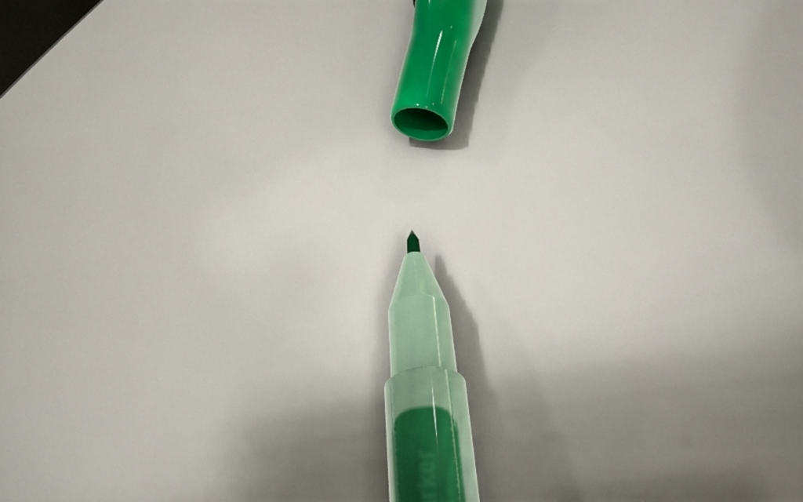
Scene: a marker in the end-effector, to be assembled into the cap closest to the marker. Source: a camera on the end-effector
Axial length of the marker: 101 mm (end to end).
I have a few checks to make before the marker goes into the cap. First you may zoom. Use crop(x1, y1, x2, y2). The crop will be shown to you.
crop(230, 10, 650, 430)
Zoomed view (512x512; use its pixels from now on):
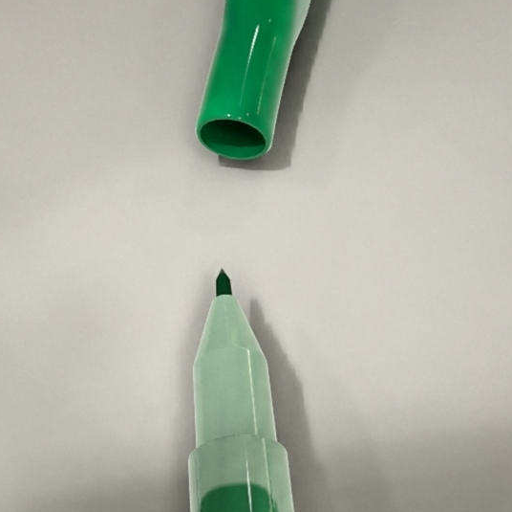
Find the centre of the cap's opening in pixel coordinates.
[232, 138]
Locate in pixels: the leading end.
[221, 267]
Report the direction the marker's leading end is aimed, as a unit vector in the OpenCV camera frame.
[-0.06, -0.81, 0.59]
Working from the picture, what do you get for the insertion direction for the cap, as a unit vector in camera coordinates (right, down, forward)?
[0.19, -0.90, 0.38]
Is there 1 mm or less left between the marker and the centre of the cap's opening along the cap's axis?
No
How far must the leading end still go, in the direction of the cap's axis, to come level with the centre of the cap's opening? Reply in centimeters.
2.1 cm
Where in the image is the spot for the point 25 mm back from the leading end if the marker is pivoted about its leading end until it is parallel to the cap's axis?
[179, 471]
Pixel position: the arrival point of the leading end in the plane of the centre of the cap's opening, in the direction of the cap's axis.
[252, 122]
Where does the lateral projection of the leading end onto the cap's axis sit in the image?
[202, 279]
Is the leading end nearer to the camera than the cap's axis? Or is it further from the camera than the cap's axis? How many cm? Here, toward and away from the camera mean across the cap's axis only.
Nearer, 0.5 cm
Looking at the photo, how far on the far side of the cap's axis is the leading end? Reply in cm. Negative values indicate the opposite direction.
-0.5
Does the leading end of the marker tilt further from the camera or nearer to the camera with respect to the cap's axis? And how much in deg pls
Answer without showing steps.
Further, 15 degrees
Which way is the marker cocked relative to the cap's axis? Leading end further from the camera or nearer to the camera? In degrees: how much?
Further, 15 degrees
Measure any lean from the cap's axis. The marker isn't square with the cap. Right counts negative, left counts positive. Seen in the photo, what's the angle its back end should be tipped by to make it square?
13°
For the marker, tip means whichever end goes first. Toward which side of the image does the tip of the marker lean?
Left
